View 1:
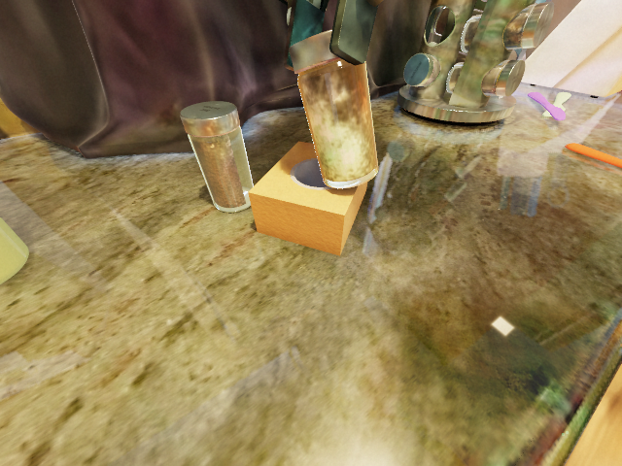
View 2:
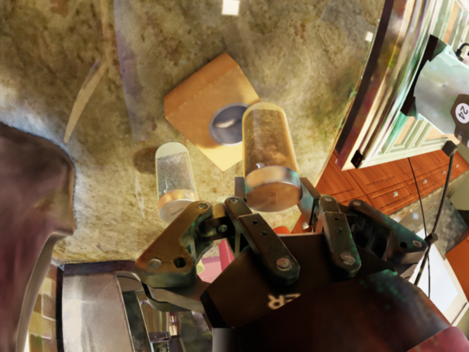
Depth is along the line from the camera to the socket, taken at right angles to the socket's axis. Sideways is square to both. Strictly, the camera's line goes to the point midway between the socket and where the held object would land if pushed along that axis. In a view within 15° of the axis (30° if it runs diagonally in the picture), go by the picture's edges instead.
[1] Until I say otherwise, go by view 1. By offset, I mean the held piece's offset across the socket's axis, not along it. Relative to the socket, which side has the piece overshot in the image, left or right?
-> Right
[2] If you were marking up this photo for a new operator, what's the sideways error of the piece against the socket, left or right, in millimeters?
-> Right, 26 mm
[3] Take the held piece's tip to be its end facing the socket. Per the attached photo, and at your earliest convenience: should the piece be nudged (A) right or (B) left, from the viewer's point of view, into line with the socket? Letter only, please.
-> B
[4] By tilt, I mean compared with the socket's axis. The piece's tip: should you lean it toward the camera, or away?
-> away
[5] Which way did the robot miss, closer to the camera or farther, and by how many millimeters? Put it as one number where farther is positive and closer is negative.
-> -16 mm
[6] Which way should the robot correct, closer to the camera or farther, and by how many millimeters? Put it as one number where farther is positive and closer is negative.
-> +16 mm
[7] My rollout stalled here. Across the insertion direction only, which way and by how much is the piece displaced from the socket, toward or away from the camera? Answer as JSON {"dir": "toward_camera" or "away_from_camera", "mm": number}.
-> {"dir": "toward_camera", "mm": 16}
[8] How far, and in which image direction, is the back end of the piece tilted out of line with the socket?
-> 16° to the left
